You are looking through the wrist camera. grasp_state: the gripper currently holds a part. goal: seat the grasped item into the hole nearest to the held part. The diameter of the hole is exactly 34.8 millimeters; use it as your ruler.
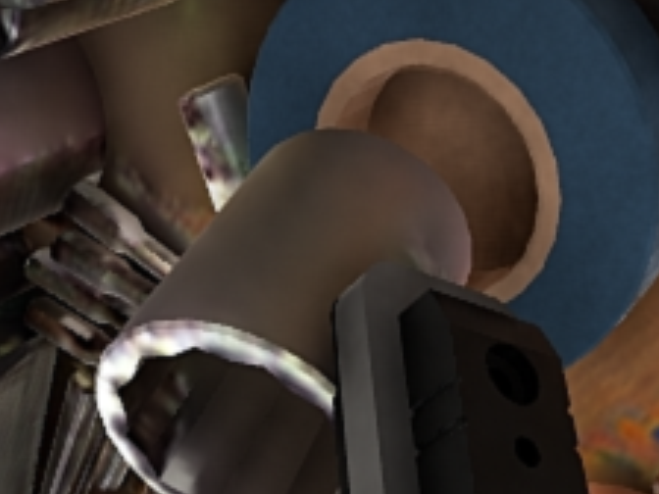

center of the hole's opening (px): [427, 187]
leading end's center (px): [355, 238]
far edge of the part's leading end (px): [282, 288]
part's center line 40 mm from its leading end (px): [235, 446]
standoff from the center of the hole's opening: 19.5 mm
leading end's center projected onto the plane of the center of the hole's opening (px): [426, 191]
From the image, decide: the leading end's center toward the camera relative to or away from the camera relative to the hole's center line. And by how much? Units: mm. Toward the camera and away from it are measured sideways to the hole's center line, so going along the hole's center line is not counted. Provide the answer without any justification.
away, 0.5 mm
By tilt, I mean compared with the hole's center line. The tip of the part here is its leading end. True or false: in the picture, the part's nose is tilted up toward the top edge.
True
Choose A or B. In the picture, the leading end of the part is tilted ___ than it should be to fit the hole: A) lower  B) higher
B
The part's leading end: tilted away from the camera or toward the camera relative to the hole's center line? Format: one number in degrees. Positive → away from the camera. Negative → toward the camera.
3
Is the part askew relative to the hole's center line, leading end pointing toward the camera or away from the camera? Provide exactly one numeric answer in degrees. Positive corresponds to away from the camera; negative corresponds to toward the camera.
3
